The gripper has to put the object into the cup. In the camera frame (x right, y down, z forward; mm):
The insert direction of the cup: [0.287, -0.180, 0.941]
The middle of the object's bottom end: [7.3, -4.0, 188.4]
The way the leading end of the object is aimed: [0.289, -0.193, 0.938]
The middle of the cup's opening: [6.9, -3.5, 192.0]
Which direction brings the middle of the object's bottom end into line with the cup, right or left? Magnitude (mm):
left, 1 mm

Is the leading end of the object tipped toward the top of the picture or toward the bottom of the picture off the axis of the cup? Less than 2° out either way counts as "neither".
neither

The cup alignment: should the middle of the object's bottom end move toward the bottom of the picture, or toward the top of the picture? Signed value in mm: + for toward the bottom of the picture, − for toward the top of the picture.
1
